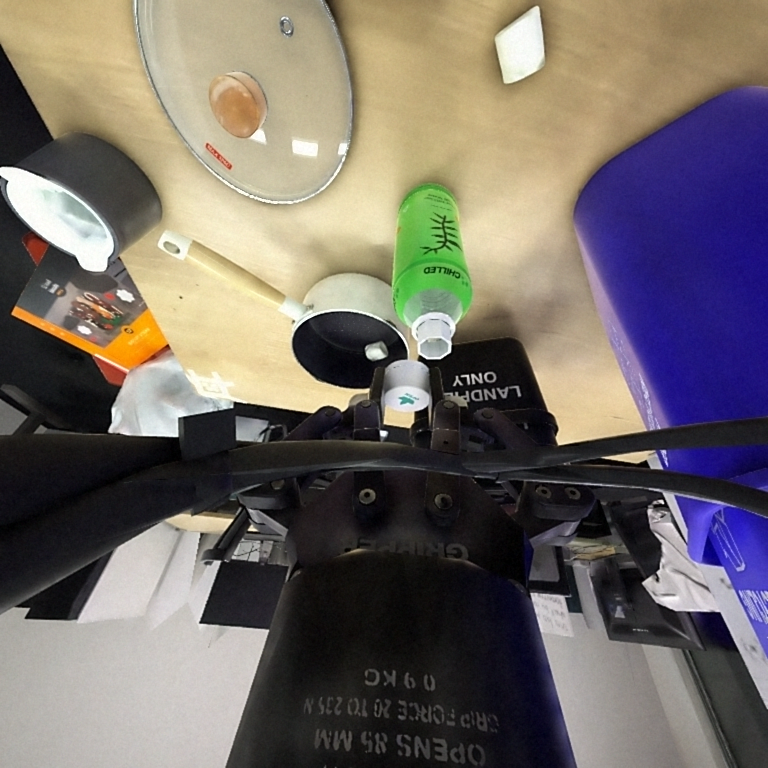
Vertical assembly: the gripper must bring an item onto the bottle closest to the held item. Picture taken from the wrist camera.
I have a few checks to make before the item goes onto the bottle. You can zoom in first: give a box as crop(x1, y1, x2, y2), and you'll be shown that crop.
crop(320, 310, 460, 450)
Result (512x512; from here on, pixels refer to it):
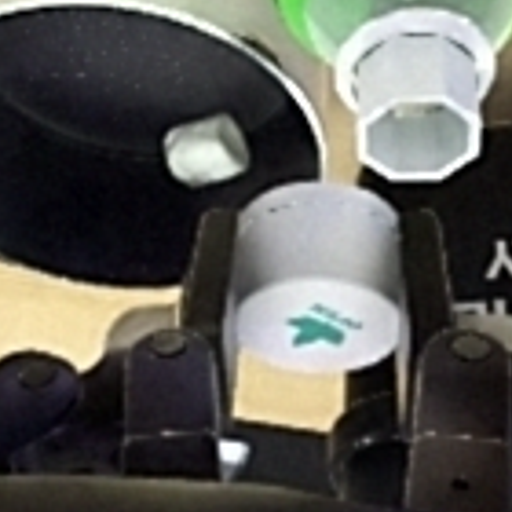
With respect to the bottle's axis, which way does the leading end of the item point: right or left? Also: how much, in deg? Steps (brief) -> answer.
Leading end at (318, 234)
20 mm back along its center line: (317, 327)
If it were straight, that would be at (317, 327)
The difference has a component of 0.7 px right
At about 5.92 px/mm, that's 0.7 / 5.92 = 0.1 mm
Its rear end leans asin(0.1 / 20) = 0° that way
Final answer: 0°
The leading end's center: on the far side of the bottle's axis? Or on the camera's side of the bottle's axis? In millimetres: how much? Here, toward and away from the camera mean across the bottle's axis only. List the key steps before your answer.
Leading end at (318, 234), bottle at (417, 139)
Gap along the axis ≈ 25.9 mm
Pushed straight on, it lands at (320, 129)
Its miss has a component of 13.3 px towards the camera
Scale that way ≈ 3.57 px/mm
Offset = 13.3 / 3.57 = 3.7 mm
Final answer: 3.7 mm to the camera's side
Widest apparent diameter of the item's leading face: 165 px
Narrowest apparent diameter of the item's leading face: 101 px
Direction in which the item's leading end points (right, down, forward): [0.05, -0.81, 0.58]
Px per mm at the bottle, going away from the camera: 3.5
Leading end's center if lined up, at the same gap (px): (423, 244)
